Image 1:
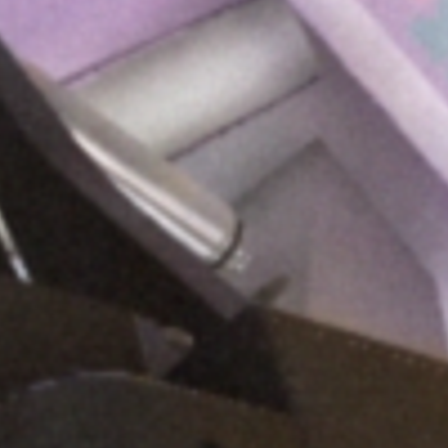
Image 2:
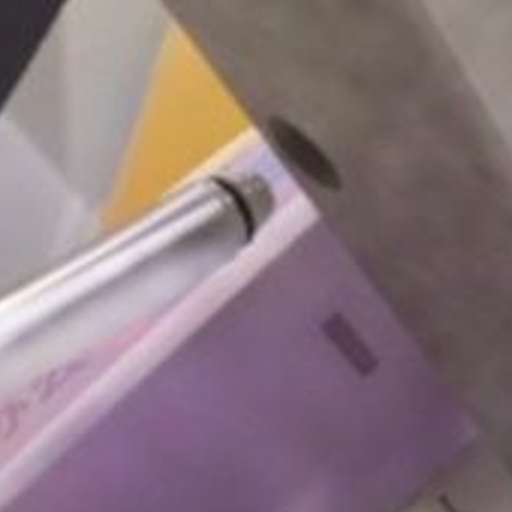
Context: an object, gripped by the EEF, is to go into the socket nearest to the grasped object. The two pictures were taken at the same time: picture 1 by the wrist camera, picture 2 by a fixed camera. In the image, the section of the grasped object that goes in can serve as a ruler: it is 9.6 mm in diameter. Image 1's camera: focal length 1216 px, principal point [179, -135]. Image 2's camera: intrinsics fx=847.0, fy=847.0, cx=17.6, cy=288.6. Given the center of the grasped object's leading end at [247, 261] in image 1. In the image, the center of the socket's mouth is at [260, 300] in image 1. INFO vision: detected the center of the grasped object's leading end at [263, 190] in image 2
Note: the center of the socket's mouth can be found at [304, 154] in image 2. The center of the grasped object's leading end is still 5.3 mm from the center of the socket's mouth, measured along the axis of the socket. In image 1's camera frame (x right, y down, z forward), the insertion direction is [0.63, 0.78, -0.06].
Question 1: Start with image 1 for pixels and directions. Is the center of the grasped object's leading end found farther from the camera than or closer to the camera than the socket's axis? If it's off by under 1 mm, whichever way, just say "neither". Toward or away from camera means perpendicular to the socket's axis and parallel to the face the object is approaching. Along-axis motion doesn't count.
neither
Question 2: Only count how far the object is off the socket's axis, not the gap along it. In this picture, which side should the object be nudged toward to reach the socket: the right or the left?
It should be nudged toward the left.
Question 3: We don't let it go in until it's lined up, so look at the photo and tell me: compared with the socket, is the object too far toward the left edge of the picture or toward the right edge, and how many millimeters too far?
Toward the right edge, 2.1 mm
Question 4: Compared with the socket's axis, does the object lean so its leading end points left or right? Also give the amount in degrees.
Right, 14.8°
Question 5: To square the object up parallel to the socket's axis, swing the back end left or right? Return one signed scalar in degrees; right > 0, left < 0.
14.8
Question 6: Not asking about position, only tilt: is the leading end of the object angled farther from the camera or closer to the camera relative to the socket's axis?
Farther
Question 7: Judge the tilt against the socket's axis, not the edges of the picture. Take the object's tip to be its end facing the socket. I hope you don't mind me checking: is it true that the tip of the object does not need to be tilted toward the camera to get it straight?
No
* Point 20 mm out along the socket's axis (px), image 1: [172, 190]
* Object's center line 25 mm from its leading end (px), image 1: [113, 166]
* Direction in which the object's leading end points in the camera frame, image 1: [0.76, 0.60, 0.23]
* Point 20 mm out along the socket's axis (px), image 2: [165, 280]
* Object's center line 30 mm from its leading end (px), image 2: [34, 326]
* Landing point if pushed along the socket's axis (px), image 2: [299, 157]
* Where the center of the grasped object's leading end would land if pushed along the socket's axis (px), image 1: [270, 290]
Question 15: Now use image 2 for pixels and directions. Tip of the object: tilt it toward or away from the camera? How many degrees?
Toward, 18.0°
